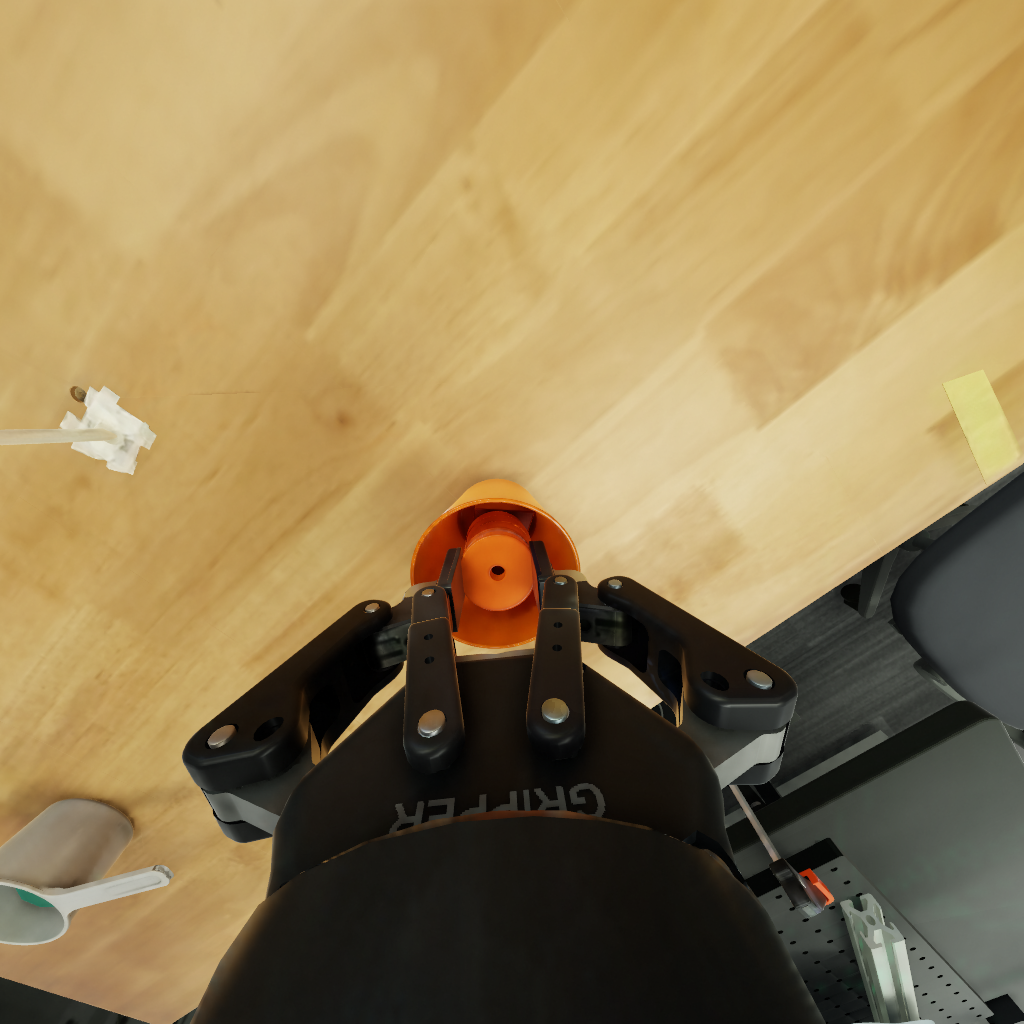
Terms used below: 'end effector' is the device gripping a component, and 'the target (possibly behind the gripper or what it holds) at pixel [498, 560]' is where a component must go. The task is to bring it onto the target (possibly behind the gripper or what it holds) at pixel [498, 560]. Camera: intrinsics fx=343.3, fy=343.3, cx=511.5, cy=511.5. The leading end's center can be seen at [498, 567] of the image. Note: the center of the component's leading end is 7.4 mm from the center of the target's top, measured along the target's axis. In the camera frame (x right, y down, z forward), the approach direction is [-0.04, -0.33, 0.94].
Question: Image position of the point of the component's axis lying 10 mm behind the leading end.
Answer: [498, 573]

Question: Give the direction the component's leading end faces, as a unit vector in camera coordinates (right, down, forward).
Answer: [-0.03, -0.10, 0.99]

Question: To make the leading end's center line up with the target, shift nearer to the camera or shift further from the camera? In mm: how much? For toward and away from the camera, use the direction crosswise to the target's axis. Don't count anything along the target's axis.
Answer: further, 0.1 mm

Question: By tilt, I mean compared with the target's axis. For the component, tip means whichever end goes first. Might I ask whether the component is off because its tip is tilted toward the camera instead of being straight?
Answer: No
